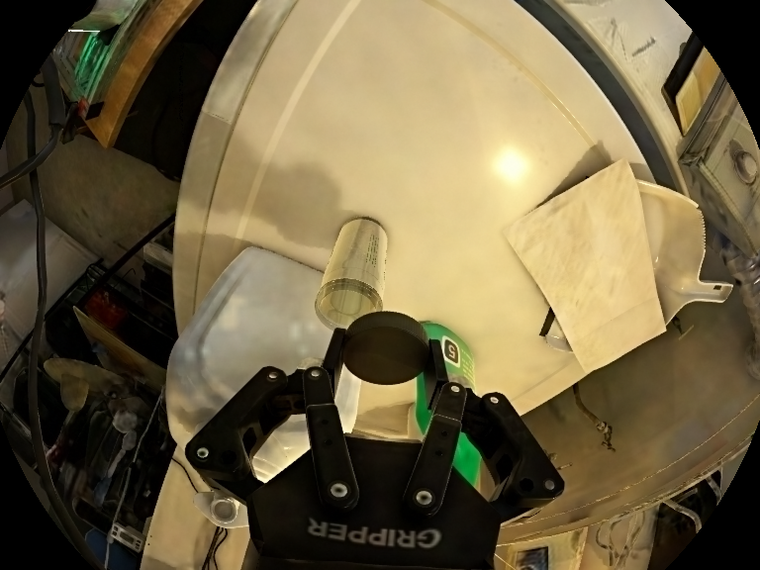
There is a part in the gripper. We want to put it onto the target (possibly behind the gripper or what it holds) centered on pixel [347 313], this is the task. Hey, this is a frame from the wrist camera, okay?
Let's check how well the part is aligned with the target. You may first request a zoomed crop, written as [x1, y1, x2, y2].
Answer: [290, 220, 510, 440]
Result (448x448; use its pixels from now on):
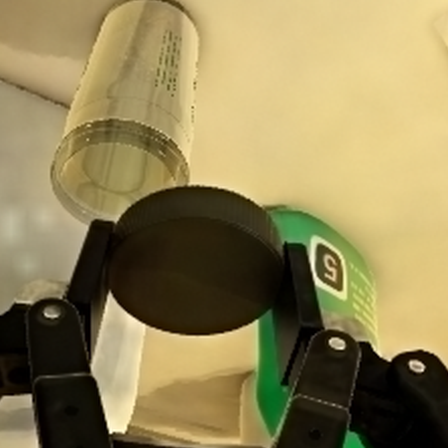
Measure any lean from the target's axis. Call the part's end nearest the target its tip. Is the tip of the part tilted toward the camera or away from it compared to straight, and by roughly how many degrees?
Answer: Away from the camera, 5.6°
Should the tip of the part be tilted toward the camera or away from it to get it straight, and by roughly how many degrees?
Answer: Toward the camera, 5.6°
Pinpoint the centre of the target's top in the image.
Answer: (117, 189)
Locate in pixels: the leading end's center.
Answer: (196, 251)
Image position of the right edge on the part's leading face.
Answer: (280, 260)
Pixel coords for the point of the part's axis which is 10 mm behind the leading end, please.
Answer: (195, 276)
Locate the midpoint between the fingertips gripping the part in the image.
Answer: (197, 253)
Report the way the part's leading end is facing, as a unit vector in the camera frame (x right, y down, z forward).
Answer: [0.04, -0.54, 0.84]
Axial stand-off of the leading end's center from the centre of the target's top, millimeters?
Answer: 23 mm
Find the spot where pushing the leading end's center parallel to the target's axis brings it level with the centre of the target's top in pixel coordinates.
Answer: (199, 198)
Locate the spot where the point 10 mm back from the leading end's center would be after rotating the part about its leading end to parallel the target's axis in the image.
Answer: (194, 278)
